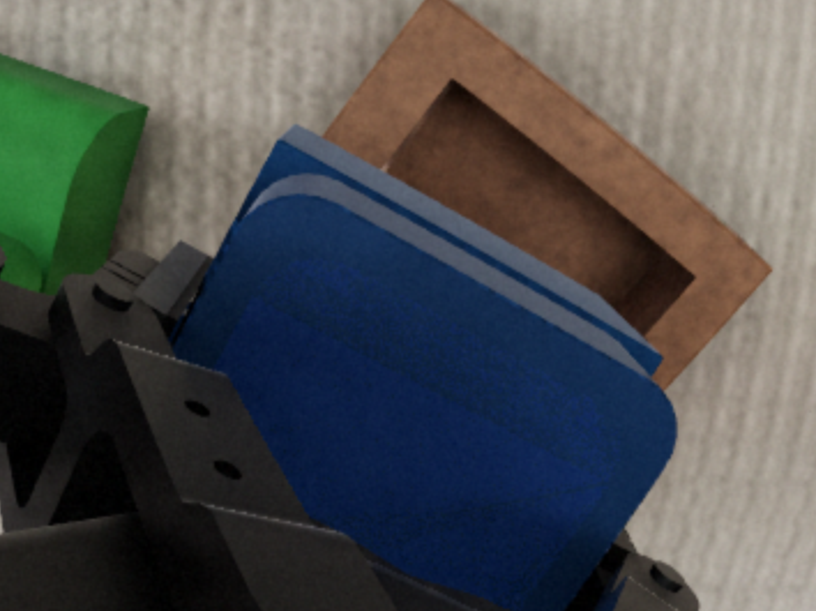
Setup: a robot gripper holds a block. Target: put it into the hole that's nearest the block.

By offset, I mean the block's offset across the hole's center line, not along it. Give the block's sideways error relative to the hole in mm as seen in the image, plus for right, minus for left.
-16.5 mm
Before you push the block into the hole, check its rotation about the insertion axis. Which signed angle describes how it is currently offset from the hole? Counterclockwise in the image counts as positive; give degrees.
+8°
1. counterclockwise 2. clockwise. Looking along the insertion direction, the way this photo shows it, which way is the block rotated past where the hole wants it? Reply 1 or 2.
1
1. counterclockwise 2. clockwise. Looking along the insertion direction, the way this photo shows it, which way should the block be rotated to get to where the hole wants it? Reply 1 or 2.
2
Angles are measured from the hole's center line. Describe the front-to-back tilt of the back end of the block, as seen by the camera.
Leaning toward the camera
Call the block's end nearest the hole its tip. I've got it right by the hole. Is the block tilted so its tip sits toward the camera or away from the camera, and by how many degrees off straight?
Tip away from the camera, 5°
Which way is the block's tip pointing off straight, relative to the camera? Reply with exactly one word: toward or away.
away
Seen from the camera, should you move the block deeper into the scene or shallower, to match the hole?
Shallower
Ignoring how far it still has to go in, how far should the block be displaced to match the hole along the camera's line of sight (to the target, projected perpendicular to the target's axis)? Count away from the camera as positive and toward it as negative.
-9.6 mm
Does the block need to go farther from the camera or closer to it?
Closer to the camera, by 9.6 mm.
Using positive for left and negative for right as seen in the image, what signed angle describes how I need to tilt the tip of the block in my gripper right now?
-9°
